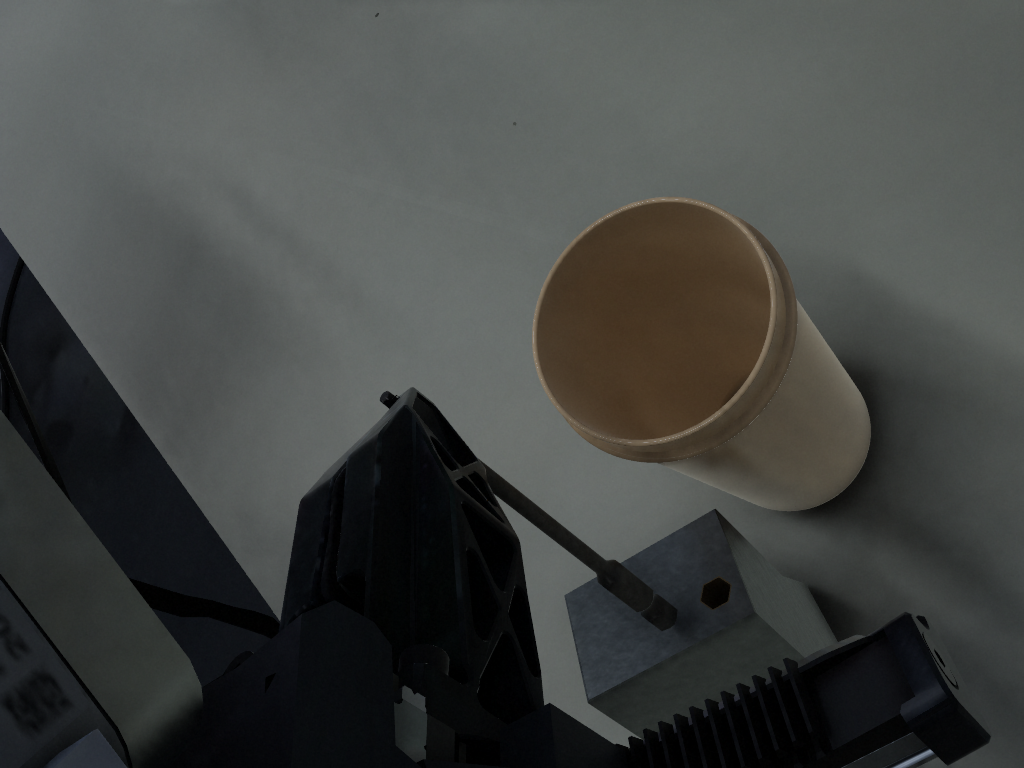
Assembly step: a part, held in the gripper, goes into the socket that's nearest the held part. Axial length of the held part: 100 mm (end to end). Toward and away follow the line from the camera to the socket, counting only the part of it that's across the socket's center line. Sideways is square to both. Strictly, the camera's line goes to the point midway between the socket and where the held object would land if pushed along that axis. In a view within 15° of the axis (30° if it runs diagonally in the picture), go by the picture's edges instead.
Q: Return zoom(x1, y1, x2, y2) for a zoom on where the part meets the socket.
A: zoom(570, 510, 780, 720)
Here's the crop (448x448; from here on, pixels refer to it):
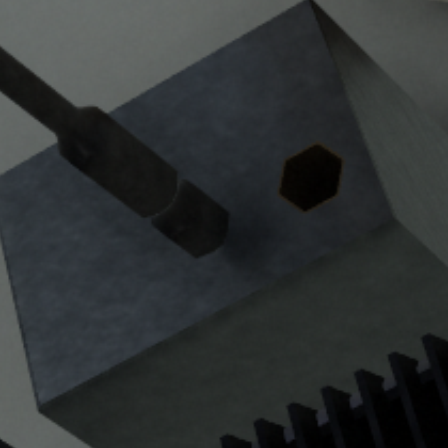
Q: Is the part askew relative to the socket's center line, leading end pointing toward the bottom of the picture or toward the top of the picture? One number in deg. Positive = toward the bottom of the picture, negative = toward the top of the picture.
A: -1
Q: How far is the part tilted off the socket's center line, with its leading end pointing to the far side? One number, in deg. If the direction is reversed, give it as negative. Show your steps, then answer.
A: If it were straight, the part would be seen about 39° from end-on
It's seen about 38° from end-on
Its rear end leans 39 - 38 = 1° to the near side, so its leading end points to the far side
Final answer: 1
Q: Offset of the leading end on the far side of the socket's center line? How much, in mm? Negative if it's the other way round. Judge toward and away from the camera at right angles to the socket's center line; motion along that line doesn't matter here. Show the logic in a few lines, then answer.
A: Leading end at (206, 231), socket at (310, 177)
Gap along the axis ≈ 5.3 mm
Pushed straight in, it lands at (230, 251)
Its miss has a component of 13.9 px to the far side
Scale that way ≈ 7.28 px/mm
Offset = 13.9 / 7.28 = 1.9 mm
Final answer: 1.9
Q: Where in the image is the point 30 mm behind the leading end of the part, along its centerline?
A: (60, 116)
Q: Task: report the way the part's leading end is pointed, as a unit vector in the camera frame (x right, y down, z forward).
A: [0.59, 0.53, 0.60]
